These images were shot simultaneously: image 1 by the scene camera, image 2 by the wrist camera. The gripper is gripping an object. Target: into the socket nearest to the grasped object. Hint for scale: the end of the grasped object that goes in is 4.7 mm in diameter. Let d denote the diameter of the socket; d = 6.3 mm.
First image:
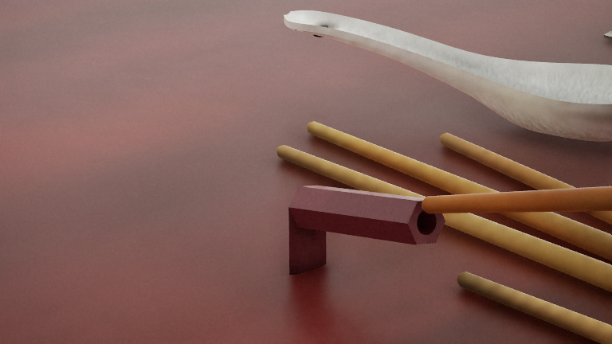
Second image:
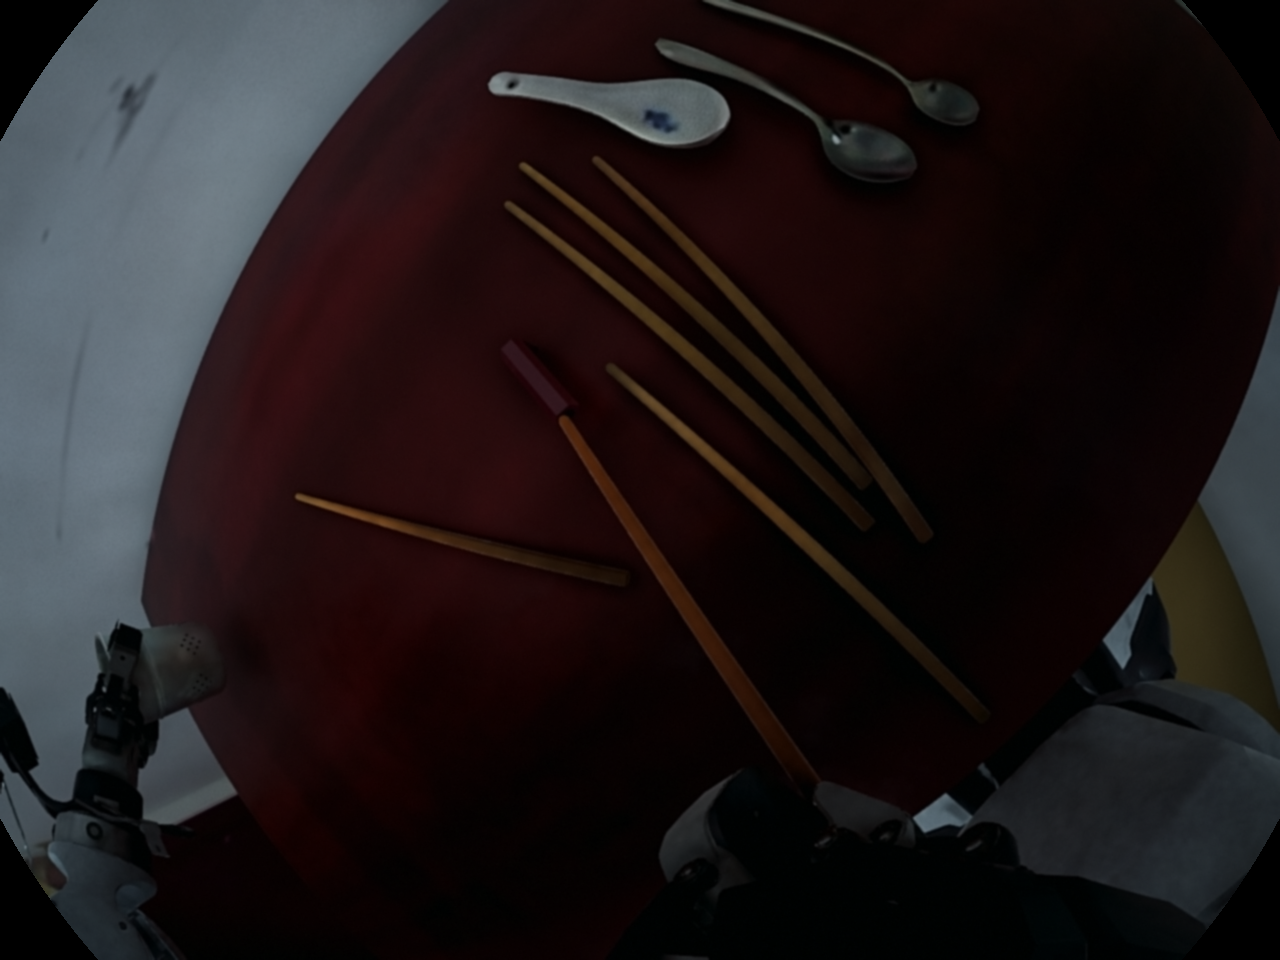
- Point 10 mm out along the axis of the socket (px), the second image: (581, 431)
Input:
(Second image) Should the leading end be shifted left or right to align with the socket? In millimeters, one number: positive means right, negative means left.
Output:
2
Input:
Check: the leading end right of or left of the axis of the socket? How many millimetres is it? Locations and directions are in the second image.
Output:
2 mm left
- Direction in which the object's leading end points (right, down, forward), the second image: [-0.51, -0.73, 0.46]
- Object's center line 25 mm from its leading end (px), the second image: (591, 462)
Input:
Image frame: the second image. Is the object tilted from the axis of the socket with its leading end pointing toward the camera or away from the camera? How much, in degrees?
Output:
5.7° away
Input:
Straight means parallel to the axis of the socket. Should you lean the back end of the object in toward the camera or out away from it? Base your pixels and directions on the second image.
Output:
away
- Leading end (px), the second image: (562, 418)
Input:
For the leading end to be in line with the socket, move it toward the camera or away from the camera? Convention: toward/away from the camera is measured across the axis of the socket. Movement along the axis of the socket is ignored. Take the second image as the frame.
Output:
Away
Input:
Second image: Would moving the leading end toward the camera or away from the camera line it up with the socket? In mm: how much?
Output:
4 mm away
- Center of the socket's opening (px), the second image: (568, 415)
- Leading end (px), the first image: (426, 204)
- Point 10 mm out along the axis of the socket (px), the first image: (454, 226)
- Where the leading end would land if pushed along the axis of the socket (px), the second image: (559, 414)
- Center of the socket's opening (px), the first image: (426, 222)
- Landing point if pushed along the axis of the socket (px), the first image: (420, 204)
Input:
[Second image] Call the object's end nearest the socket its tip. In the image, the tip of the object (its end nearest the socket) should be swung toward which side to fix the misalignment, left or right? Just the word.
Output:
left
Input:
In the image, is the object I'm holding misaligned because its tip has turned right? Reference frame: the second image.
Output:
Yes
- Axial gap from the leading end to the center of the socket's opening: 2 mm
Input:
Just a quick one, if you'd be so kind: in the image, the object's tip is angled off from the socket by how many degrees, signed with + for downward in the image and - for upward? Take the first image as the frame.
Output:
+5.3°
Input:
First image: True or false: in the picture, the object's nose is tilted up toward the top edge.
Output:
False
